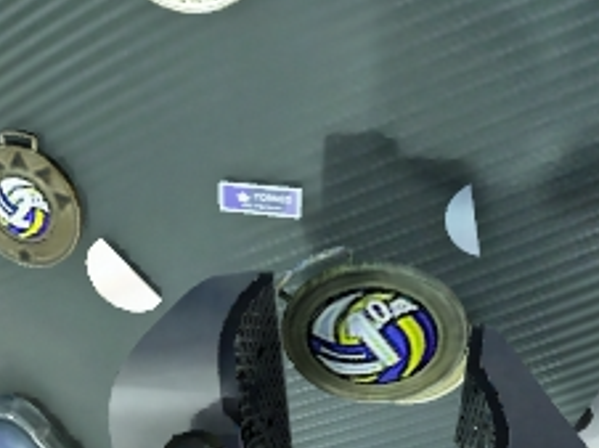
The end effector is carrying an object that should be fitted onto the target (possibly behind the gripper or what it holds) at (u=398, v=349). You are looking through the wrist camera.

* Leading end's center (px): [368, 328]
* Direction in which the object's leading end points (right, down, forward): [0.03, -0.50, 0.86]
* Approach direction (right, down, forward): [0.04, -0.43, 0.90]
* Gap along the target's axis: 30.4 mm
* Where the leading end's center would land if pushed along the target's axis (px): [374, 254]
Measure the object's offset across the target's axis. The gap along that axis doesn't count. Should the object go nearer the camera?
No
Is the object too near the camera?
Yes
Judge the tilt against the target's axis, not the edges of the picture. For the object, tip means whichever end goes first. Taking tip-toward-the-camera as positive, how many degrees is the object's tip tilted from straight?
5 degrees
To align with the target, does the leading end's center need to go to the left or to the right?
Right
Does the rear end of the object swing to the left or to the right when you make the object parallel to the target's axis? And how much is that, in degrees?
1° left
